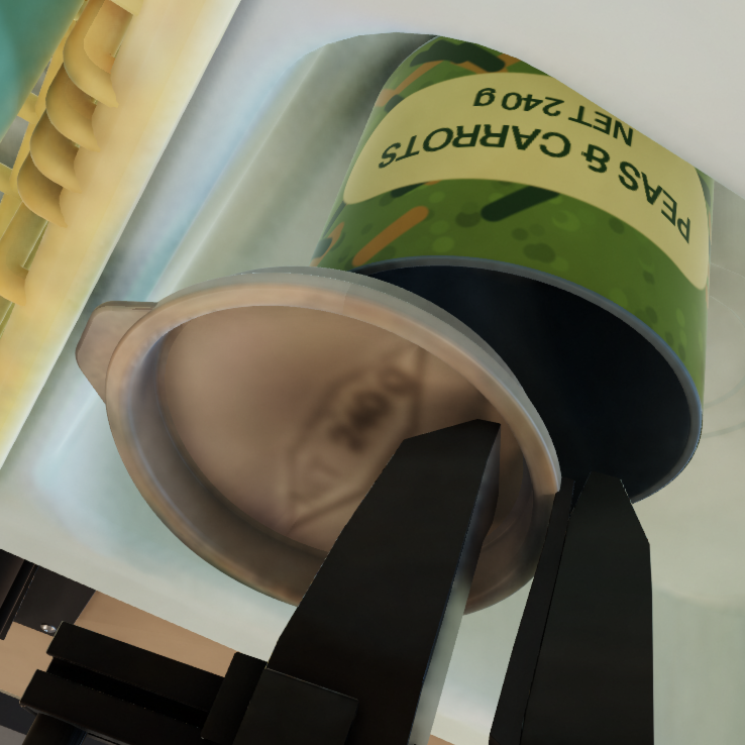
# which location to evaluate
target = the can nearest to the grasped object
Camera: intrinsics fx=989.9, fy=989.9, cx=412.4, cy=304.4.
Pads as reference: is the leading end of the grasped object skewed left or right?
Left

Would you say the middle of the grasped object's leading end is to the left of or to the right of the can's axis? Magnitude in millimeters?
Left, 19 mm

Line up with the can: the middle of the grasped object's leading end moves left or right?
Right

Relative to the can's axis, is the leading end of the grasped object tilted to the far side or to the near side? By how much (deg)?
Far side, 12 degrees

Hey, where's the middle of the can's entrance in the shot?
(481, 408)

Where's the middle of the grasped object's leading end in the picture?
(343, 429)

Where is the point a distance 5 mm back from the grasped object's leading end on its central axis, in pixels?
(333, 453)

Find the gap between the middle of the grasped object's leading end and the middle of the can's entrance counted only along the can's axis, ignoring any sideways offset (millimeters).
8 mm

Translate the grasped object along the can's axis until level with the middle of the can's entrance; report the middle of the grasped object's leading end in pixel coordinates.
(358, 383)

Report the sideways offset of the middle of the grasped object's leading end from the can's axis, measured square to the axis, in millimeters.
19 mm
